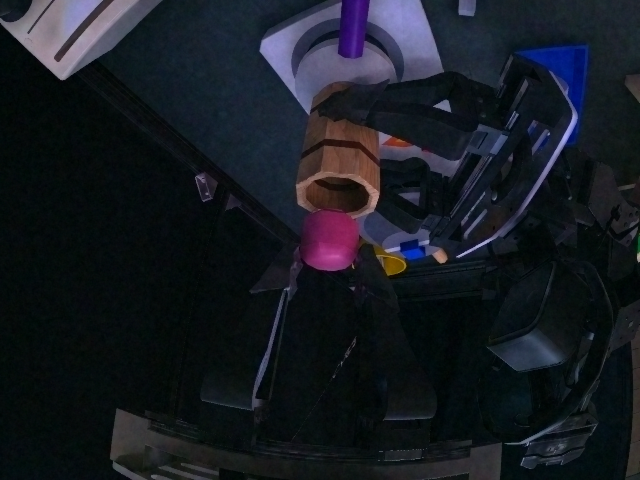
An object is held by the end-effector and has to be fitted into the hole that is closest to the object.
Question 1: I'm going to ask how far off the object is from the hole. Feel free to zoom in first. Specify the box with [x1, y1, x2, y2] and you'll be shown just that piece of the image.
[250, 140, 390, 280]
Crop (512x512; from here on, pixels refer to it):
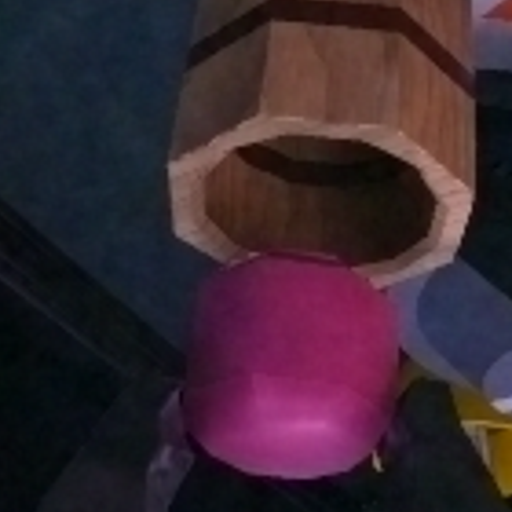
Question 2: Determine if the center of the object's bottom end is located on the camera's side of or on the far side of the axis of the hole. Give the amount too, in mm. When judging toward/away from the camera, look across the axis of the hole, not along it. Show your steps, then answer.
Leading end at (297, 285), hole at (317, 215)
Gap along the axis ≈ 10.3 mm
Pushed straight in, it lands at (303, 223)
Its miss has a component of 9.6 px away from the camera
Scale that way ≈ 3.95 px/mm
Offset = 9.6 / 3.95 = 2.4 mm
Final answer: far side, 2.4 mm
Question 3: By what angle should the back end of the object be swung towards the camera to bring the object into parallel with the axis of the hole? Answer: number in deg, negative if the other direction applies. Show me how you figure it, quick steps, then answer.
Leading end at (297, 285)
20 mm back along its center line: (285, 417)
If it were straight, that would be at (285, 416)
The difference has a component of 1.0 px away from the camera
At about 3.09 px/mm, that's 1.0 / 3.09 = 0.3 mm
Its back end leans asin(0.3 / 20) = 1° that way, so its leading end points towards the camera
Final answer: 1
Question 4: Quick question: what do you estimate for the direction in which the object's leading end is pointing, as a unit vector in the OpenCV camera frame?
[0.10, -0.90, 0.43]
